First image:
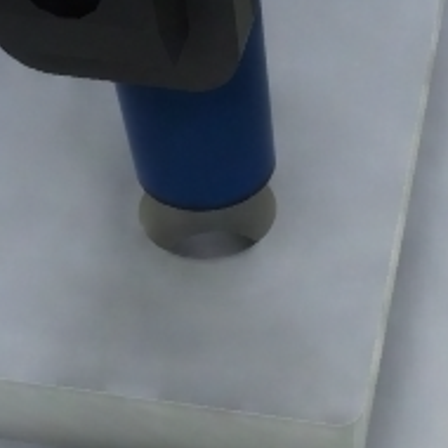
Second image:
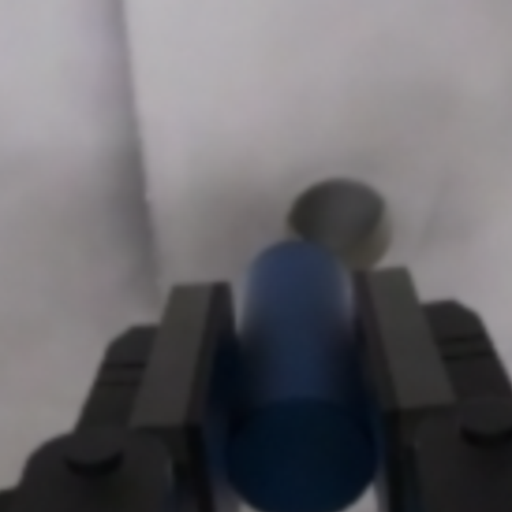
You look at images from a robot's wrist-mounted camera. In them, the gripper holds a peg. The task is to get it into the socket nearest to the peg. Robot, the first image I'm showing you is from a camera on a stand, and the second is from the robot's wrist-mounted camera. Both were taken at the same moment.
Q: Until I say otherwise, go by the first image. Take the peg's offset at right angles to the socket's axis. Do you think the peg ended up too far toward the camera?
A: Yes
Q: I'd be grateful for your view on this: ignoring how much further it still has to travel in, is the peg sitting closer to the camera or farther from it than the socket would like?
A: closer
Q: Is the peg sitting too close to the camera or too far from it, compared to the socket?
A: Too close
